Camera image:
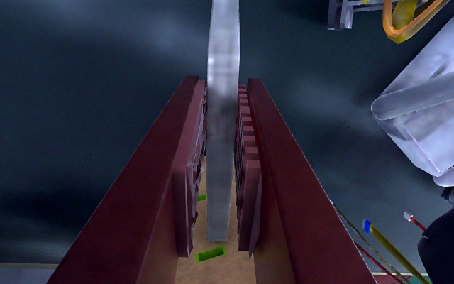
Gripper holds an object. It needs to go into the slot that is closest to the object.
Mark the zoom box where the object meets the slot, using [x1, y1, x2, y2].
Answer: [160, 180, 260, 280]
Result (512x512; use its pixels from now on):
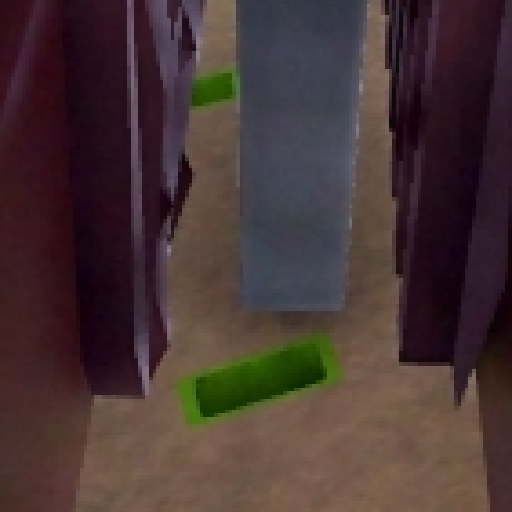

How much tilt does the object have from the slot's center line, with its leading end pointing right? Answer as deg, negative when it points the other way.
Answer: -8

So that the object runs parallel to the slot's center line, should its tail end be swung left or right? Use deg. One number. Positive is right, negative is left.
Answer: -8

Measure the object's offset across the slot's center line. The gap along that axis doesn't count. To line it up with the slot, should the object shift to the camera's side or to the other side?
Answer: the camera's side

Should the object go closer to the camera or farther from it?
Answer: Closer

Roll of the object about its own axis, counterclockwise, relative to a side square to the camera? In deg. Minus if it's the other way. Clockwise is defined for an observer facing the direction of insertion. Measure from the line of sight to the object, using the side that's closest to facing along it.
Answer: 2

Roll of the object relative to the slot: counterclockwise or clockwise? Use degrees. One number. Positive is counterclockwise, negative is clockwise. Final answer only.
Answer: -15

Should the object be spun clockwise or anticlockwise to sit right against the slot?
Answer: anticlockwise

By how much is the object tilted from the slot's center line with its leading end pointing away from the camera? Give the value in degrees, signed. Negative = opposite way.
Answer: 3
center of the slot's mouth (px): (260, 379)
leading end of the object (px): (292, 299)
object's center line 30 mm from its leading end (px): (305, 16)
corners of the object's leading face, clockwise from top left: (241, 288), (343, 289), (344, 310), (240, 309)
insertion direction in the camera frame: [0.10, 0.86, 0.51]
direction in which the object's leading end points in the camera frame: [-0.05, 0.85, 0.52]
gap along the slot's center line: 1 mm
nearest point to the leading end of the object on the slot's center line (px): (257, 367)
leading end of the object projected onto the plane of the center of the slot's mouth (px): (294, 311)
